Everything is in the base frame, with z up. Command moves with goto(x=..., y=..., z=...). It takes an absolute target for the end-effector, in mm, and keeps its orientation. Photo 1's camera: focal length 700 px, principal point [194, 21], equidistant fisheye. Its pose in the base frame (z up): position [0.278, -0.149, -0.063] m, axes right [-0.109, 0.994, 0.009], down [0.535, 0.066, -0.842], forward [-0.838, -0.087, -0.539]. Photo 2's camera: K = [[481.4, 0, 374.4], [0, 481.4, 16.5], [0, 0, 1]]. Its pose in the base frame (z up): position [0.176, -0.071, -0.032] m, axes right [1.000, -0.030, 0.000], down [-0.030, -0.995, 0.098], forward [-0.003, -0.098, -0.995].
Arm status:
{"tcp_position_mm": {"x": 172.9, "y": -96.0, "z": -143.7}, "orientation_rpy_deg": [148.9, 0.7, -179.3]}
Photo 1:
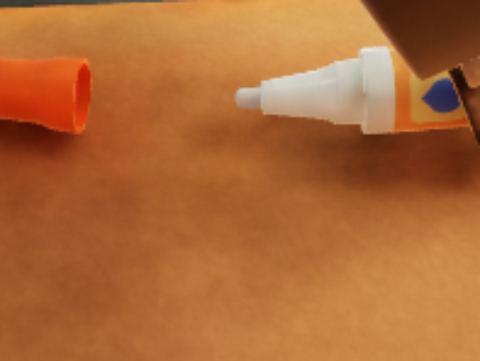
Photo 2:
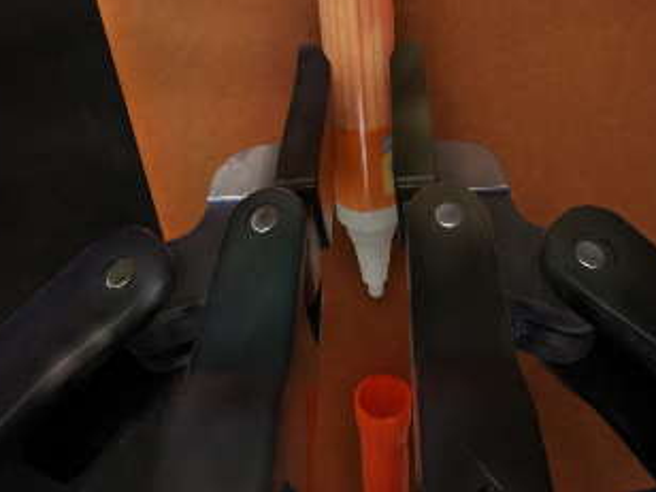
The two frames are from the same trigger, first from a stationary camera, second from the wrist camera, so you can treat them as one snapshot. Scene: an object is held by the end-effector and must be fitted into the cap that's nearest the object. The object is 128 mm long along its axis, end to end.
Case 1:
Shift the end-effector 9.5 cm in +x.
goto(x=267.9, y=-96.0, z=-143.7)
